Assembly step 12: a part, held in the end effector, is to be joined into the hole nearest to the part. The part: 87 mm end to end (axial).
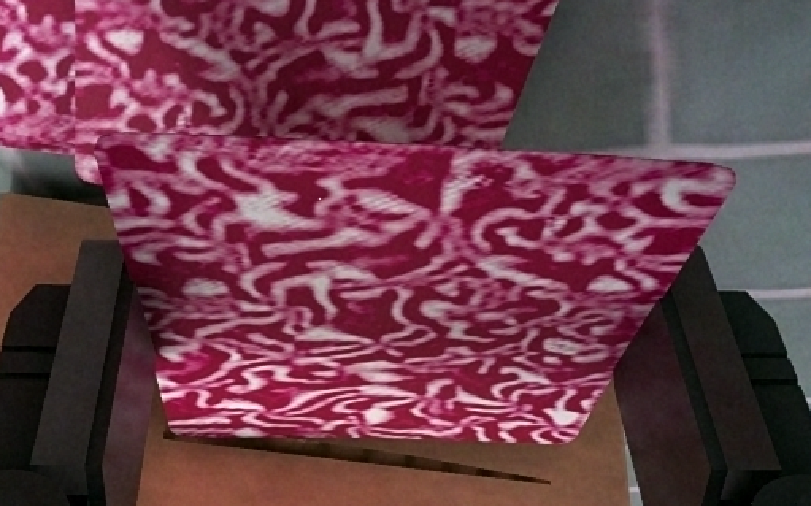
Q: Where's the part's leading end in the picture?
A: [372, 438]
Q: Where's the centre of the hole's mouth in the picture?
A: [362, 454]
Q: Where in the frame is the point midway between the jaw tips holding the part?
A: [389, 316]
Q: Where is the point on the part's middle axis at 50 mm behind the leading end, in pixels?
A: [392, 306]
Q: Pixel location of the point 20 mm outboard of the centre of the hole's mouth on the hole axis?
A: [402, 396]
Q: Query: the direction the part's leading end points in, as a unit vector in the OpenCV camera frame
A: [-0.03, 0.38, 0.92]
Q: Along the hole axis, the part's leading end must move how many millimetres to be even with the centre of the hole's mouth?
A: 5.9 mm
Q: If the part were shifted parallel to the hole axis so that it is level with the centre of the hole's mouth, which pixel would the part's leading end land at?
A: [361, 455]
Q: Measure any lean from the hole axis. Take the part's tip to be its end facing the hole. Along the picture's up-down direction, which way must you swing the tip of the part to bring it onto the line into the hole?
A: Downward
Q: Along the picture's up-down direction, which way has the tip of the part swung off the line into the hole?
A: Upward
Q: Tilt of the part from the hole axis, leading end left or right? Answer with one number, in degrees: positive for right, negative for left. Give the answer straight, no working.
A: 13.0
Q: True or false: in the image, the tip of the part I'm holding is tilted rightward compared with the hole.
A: True
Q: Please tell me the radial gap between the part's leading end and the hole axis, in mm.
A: 0.2 mm
